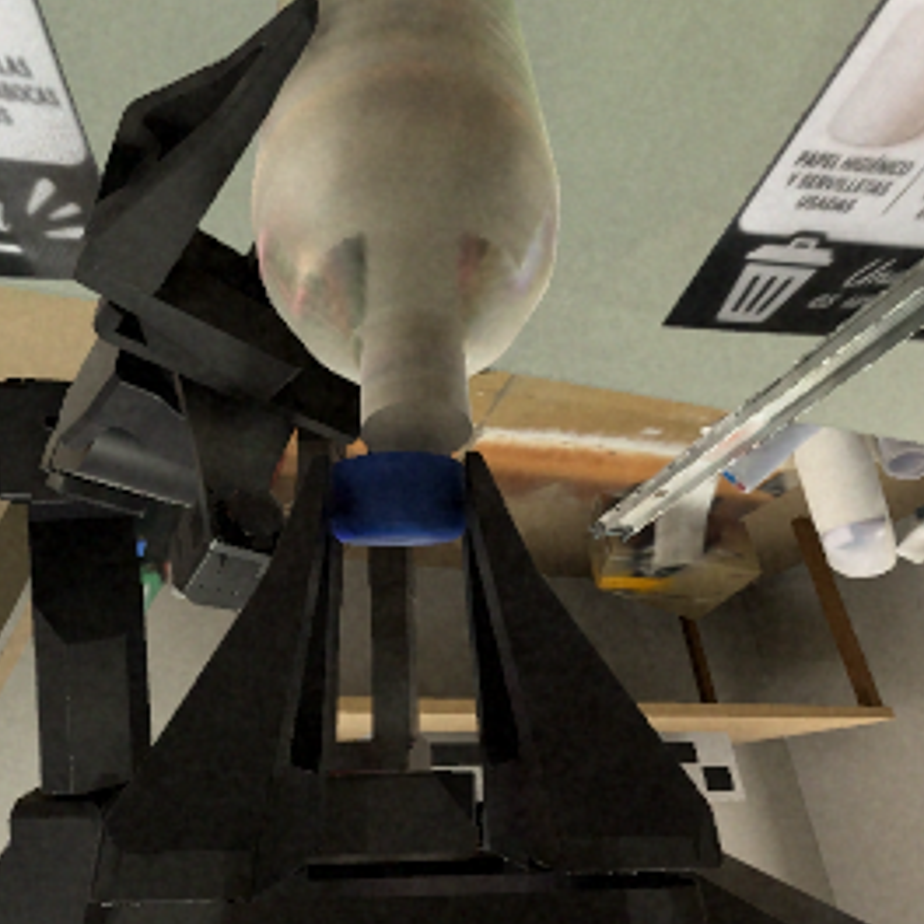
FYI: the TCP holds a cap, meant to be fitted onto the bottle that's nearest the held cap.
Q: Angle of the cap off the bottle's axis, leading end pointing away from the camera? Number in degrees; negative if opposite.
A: -16

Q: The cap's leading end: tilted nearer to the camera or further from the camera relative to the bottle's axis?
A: Nearer

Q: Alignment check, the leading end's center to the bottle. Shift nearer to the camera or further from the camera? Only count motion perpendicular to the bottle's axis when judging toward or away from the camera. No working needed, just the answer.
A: Nearer

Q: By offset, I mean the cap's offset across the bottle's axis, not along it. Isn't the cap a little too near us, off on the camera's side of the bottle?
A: No

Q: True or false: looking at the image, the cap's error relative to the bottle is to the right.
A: False
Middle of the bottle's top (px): (416, 434)
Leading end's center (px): (397, 469)
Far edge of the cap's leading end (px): (399, 483)
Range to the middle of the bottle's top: 13.0 cm
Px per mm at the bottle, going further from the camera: 2.6
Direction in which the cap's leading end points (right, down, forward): [-0.03, -0.98, 0.21]
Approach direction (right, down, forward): [-0.03, -0.88, 0.48]
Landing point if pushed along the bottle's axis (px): (396, 444)
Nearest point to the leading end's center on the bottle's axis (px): (417, 458)
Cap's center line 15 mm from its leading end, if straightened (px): (399, 532)
